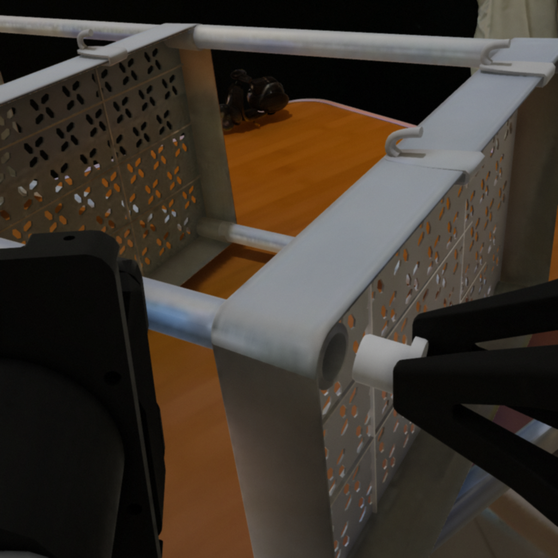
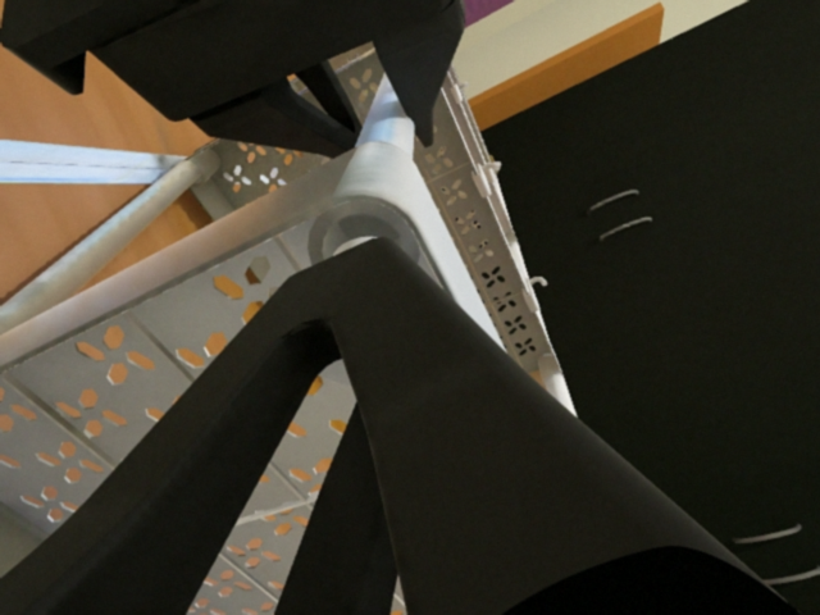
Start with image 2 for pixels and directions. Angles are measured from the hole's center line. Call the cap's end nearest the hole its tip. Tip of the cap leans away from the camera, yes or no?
No

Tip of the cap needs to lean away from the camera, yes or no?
Yes

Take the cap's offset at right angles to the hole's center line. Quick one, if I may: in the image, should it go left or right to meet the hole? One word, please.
left

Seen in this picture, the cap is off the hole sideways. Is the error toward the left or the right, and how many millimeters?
Toward the right, 2.2 mm

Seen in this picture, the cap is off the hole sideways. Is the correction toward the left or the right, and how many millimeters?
Toward the left, 2.2 mm

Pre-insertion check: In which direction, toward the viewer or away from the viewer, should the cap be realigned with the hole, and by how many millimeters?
Away from the viewer, 2.0 mm
